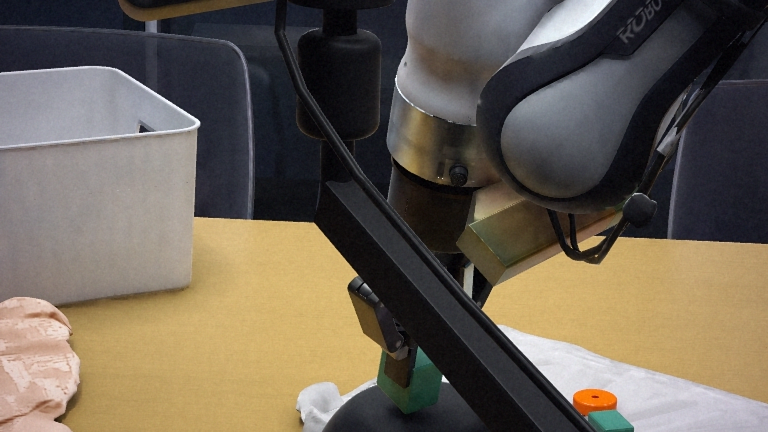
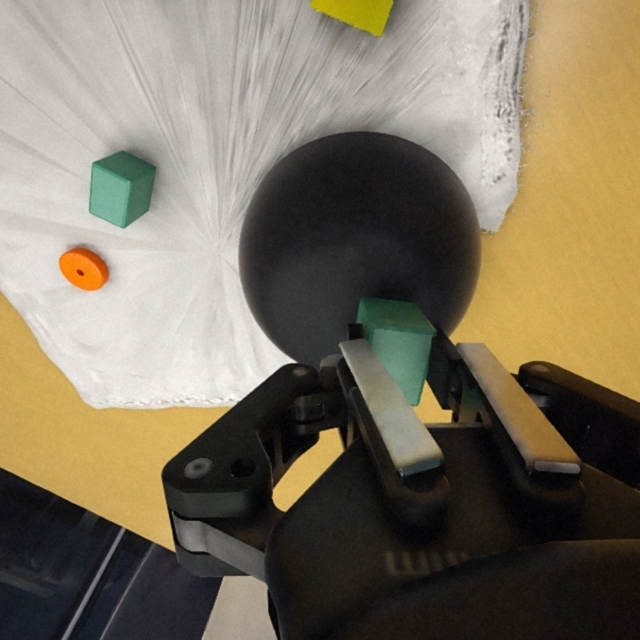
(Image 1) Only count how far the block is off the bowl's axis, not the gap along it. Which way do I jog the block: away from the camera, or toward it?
away
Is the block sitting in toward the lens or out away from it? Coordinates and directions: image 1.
in
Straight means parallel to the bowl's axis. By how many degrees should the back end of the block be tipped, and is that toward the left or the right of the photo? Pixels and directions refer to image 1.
7.0°, toward the left.
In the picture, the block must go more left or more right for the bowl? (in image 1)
More right
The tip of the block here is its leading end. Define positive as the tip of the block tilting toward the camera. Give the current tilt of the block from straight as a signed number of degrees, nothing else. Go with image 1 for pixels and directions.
-17.7
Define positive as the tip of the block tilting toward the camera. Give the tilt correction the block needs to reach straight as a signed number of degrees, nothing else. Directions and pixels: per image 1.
17.7
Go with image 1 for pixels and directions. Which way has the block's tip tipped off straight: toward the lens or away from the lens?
Away from the lens, by 17.7°.
